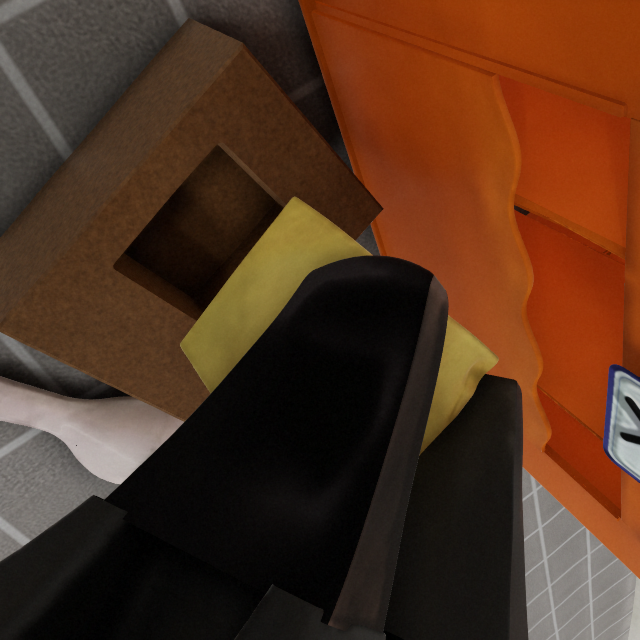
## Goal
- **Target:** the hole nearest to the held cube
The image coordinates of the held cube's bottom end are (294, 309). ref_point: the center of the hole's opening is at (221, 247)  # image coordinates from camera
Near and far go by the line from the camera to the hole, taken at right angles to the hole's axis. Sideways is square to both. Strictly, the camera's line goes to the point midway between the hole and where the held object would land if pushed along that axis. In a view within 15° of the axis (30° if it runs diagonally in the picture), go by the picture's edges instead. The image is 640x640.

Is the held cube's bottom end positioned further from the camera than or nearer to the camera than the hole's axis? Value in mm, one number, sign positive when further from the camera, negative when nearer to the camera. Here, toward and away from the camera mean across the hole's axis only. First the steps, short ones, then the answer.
Leading end at (294, 309), hole at (221, 247)
Gap along the axis ≈ 33.1 mm
Pushed straight in, it lands at (226, 240)
Its miss has a component of 1.2 px nearer to the camera
Scale that way ≈ 3.6 px/mm
Offset = 1.2 / 3.6 = 0.3 mm
Final answer: -0.3
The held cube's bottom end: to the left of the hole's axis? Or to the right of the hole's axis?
Right
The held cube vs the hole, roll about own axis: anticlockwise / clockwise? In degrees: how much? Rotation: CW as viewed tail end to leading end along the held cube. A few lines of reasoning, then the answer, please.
Across its leading end, its midline runs from (241, 376) to (348, 240)
Matched to the hole, that would run from (237, 373) to (351, 243)
So it's rolled about 4° anticlockwise
Final answer: 4° anticlockwise
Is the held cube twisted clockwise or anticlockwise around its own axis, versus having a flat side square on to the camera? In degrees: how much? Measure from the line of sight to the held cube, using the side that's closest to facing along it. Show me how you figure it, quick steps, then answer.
Across its leading end, its midline runs from (241, 376) to (348, 240)
Square to the camera, that would run from (233, 370) to (355, 247)
So it's rolled about 9° anticlockwise
Final answer: 9° anticlockwise
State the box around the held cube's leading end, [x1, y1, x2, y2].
[175, 193, 394, 403]
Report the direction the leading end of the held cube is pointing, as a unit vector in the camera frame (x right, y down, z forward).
[-0.50, -0.48, 0.72]
